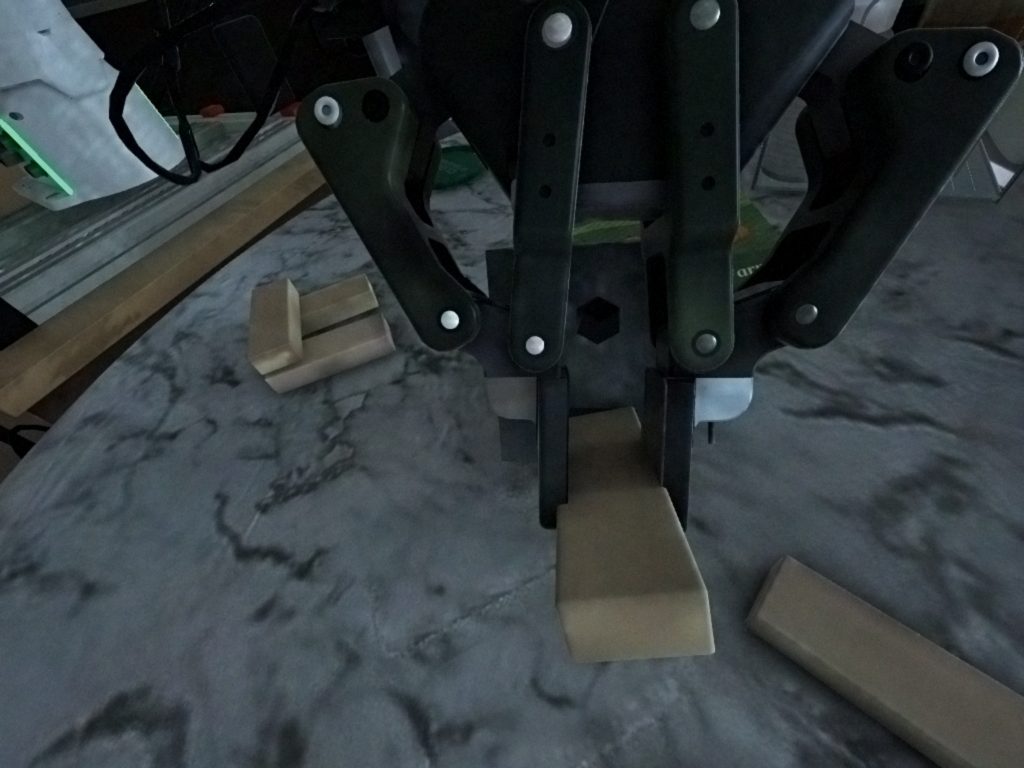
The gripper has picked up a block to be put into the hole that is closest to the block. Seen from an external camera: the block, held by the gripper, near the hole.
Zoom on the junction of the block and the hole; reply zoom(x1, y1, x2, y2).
zoom(410, 330, 810, 730)
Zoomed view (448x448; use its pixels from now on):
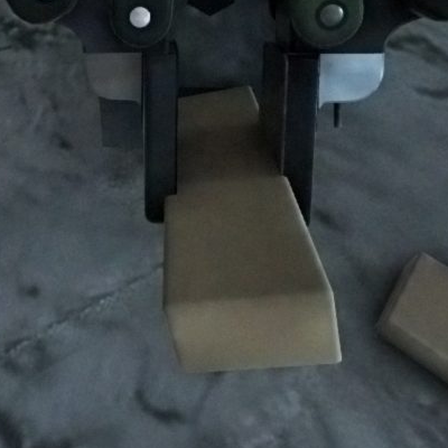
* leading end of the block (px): (211, 113)
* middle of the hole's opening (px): (209, 110)
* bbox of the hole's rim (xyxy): [166, 86, 254, 135]
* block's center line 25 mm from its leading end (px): (219, 158)
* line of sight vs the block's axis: 27°
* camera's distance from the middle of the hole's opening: 14.6 cm
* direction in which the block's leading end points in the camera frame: [0.11, -0.35, 0.93]
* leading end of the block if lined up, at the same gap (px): (209, 113)
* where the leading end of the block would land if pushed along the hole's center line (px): (211, 110)
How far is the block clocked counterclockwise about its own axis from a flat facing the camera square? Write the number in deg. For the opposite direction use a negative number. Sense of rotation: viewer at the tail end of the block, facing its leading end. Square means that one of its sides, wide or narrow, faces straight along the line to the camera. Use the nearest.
1
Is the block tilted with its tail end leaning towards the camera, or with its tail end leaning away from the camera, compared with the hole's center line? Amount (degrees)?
1° away
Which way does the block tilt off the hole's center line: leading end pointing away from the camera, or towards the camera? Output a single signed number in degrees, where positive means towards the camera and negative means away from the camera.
1
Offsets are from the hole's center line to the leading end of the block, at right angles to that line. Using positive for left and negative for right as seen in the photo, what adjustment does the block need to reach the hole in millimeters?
+0.7 mm
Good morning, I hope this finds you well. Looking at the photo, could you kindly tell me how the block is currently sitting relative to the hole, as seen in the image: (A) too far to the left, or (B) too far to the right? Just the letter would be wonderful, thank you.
B
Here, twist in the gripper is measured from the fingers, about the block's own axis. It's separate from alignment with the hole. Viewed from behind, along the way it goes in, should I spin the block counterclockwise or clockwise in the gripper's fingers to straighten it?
clockwise
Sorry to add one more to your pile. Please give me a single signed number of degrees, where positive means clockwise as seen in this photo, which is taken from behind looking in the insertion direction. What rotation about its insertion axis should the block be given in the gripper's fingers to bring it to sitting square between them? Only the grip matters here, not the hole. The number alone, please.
12
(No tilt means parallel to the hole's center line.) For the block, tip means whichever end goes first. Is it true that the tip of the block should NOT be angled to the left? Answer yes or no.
yes
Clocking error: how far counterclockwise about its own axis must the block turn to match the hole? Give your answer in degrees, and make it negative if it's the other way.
-11
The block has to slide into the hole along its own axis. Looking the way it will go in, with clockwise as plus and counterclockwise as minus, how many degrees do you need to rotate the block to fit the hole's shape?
+11°
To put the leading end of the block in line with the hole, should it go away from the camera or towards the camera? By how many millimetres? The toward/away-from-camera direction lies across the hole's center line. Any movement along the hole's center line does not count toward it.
0.1 mm away
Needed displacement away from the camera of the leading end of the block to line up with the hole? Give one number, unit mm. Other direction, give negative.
0.1
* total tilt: 6°
